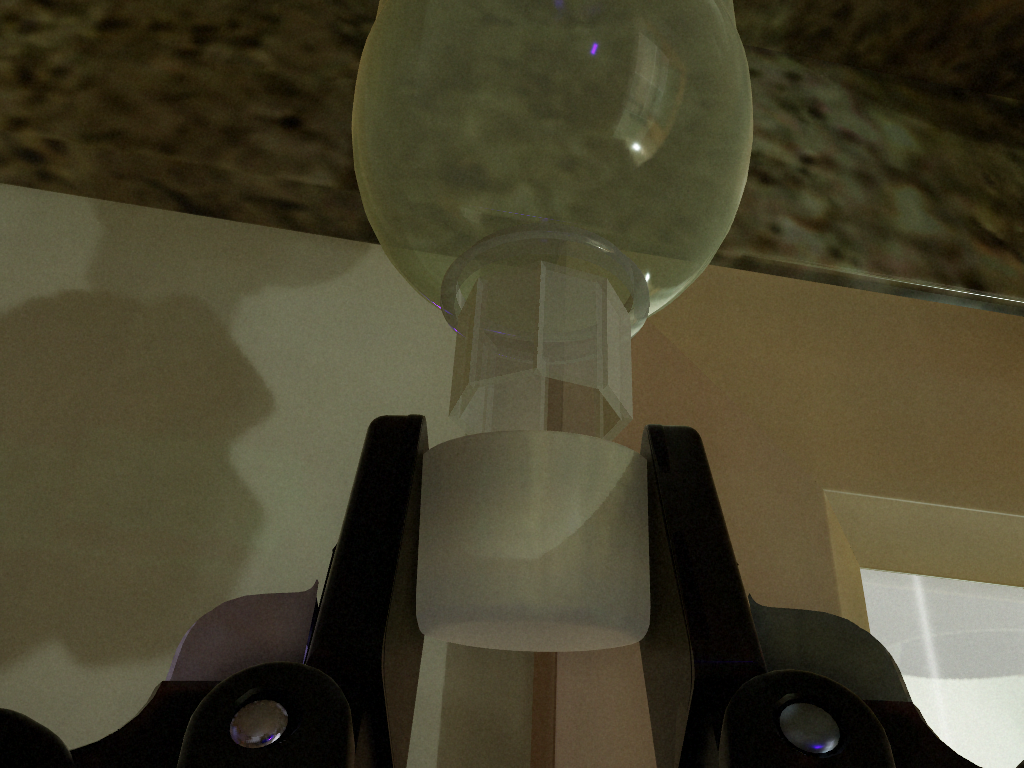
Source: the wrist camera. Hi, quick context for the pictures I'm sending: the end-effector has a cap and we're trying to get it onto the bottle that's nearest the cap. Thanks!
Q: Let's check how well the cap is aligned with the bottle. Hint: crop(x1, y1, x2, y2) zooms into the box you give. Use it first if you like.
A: crop(330, 310, 720, 700)
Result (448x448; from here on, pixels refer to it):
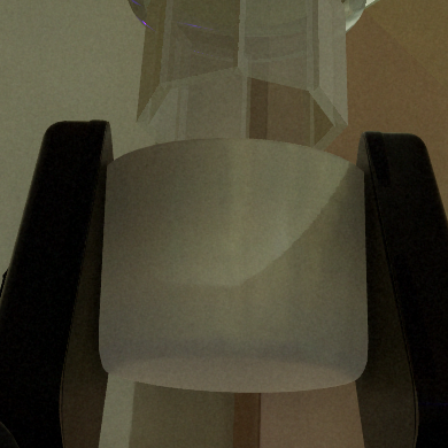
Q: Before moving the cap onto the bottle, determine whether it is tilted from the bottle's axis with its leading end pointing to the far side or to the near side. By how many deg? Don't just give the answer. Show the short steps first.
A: Leading end at [235, 185]
10 mm back along its center line: [232, 280]
If it were straight, that would be at [231, 276]
The difference has a component of 4.8 px to the far side
At about 3.68 px/mm, that's 4.8 / 3.68 = 1.3 mm
Its back end leans asin(1.3 / 10) = 7° that way, so its leading end points to the near side
Answer: 7° to the near side
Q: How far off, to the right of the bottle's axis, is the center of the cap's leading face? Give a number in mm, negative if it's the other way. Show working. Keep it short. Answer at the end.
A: Leading end at [235, 185], bottle at [241, 124]
Gap along the axis ≈ 7.4 mm
Pushed straight on, it lands at [237, 123]
Its miss has a component of 3.3 px left
Scale that way ≈ 9.27 px/mm
Offset = 3.3 / 9.27 = 0.4 mm
Answer: -0.4
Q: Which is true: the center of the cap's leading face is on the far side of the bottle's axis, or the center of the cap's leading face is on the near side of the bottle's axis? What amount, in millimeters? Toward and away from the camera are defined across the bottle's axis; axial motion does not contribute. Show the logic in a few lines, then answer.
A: Leading end at [235, 185], bottle at [241, 124]
Gap along the axis ≈ 7.4 mm
Pushed straight on, it lands at [237, 123]
Its miss has a component of 0.6 px to the near side
Scale that way ≈ 4.59 px/mm
Offset = 0.6 / 4.59 = 0.1 mm
Answer: 0.1 mm to the near side
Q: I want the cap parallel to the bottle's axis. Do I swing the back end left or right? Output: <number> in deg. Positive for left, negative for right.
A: +1
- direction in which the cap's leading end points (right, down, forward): [0.04, -0.91, 0.41]
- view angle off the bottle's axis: 60°
